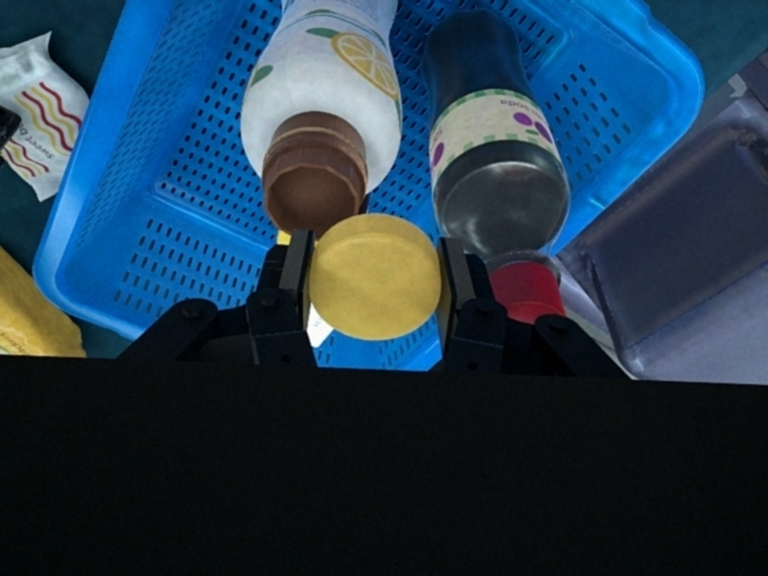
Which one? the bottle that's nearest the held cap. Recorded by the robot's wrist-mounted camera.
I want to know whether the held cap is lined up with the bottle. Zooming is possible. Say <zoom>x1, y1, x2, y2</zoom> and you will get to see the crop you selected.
<zoom>180, 70, 520, 410</zoom>
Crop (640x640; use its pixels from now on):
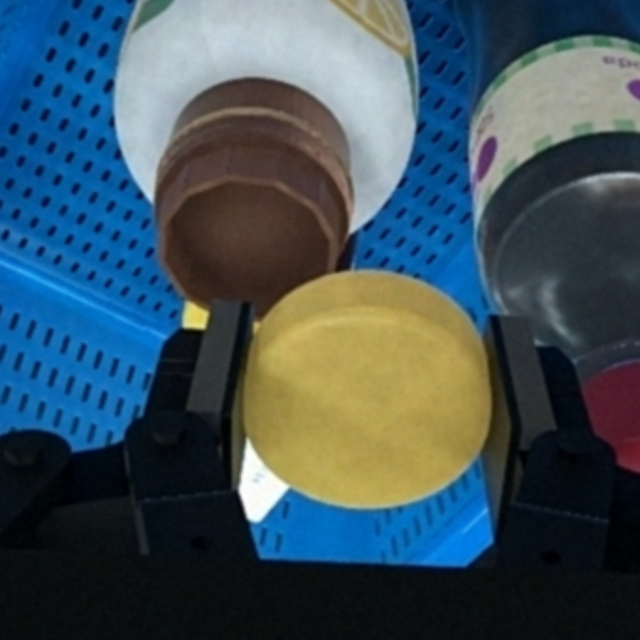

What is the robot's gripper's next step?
Swing the held cap's tail end 7° away from the camera, pivoting on its leading end. Shift the held cap 22.9 mm left and 2.6 mm away from the camera. Then guide it straight on.
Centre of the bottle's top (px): (247, 252)
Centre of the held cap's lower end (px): (367, 369)
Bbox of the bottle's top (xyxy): [156, 175, 338, 322]
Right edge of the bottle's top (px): (338, 260)
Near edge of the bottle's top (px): (250, 175)
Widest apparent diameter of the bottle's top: 183 px
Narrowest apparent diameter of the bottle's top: 145 px
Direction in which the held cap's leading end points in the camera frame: [0.00, -0.60, 0.80]
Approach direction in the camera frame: [0.00, -0.69, 0.72]
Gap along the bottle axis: 33.3 mm
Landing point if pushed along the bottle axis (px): (369, 251)
